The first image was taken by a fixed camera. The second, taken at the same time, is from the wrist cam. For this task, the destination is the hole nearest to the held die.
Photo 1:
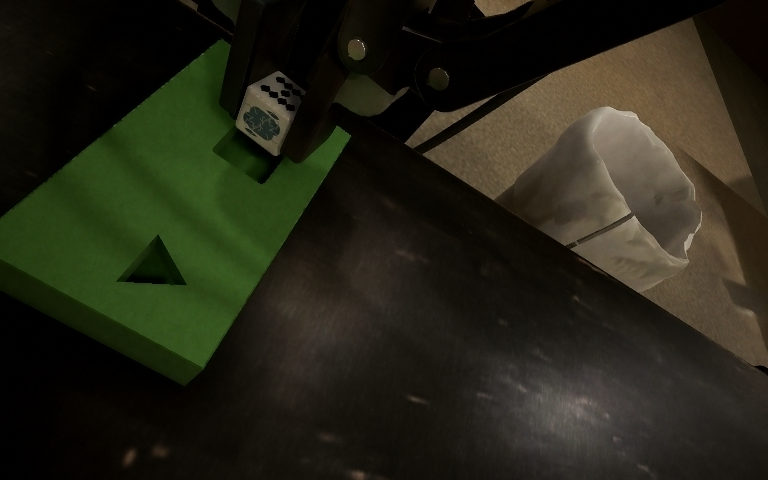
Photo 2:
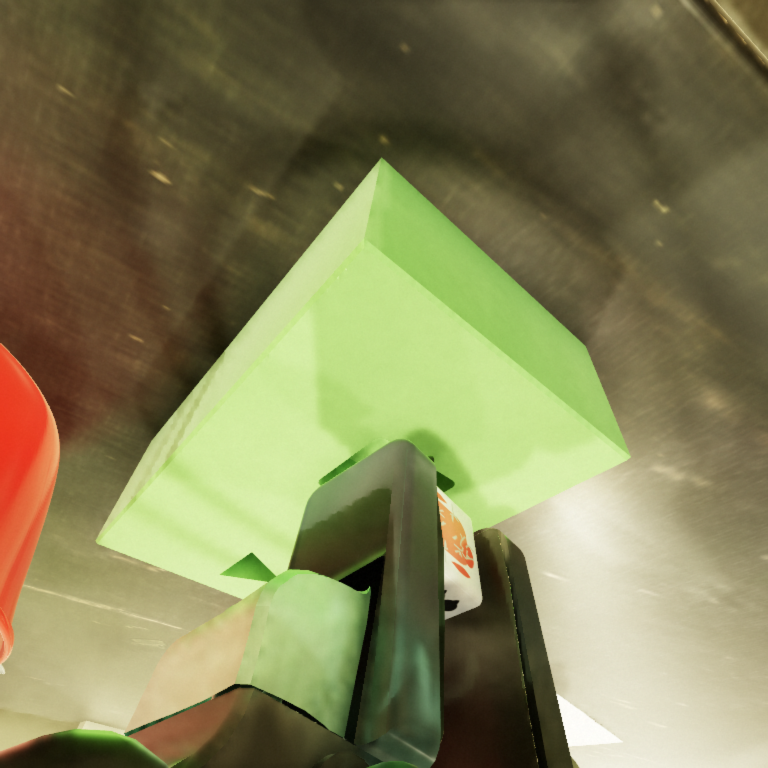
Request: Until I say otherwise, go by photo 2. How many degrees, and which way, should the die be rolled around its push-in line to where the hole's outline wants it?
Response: 9° counterclockwise.
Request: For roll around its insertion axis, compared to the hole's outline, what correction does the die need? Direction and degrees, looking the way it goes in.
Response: Counterclockwise 9°
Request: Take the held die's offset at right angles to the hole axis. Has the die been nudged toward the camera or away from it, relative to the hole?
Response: Toward it
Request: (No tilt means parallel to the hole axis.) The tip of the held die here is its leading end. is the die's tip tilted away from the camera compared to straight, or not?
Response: yes
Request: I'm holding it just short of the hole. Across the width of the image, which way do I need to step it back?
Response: To the left.
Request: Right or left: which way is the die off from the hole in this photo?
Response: It's off to the right.
